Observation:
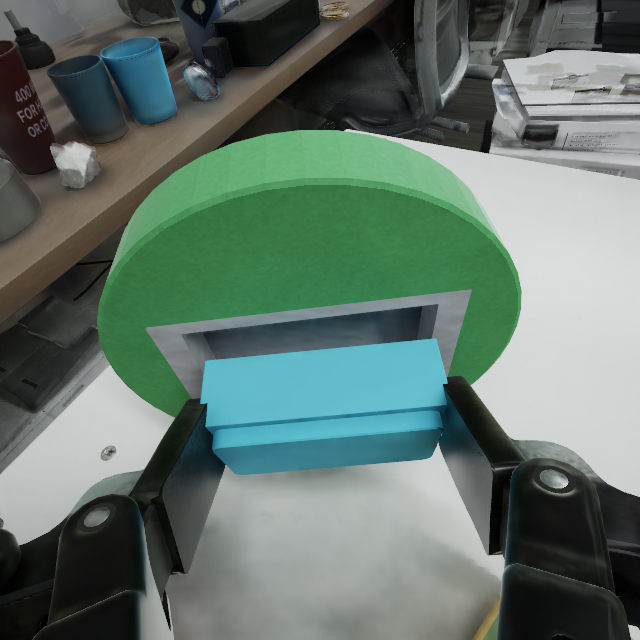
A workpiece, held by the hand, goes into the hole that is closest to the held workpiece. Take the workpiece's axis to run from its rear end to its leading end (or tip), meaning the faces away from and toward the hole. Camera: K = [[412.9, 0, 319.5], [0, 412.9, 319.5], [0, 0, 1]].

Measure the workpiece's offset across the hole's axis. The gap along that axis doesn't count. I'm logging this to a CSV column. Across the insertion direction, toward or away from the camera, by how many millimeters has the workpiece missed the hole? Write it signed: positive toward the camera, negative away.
-4.5

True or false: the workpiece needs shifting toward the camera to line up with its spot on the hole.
True

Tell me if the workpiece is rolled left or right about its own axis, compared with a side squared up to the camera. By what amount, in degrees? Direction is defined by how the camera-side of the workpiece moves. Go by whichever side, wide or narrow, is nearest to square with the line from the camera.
3° left

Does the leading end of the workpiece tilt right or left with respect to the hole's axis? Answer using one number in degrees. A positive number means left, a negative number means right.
-1

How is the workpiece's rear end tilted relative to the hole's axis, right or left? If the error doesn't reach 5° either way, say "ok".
ok

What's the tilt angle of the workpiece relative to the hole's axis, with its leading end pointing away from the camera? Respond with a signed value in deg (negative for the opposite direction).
-5

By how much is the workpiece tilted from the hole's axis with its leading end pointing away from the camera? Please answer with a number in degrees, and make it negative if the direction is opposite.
-5

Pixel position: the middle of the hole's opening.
(315, 358)

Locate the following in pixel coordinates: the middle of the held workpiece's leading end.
(323, 375)

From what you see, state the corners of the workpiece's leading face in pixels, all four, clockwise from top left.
(204, 360), (436, 338), (423, 388), (234, 406)

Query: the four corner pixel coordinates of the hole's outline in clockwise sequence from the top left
(180, 334), (438, 303), (423, 377), (219, 401)

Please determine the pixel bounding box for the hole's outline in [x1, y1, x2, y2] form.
[180, 303, 438, 401]

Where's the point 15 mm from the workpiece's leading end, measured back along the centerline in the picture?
(327, 423)

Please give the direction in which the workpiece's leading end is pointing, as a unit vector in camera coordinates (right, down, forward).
[-0.06, -0.82, 0.57]

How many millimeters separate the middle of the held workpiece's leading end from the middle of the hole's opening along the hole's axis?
3.6 mm

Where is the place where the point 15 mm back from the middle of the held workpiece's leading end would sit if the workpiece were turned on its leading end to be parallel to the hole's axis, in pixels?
(328, 421)

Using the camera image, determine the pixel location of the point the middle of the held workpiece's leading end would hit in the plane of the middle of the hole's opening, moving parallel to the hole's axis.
(322, 366)
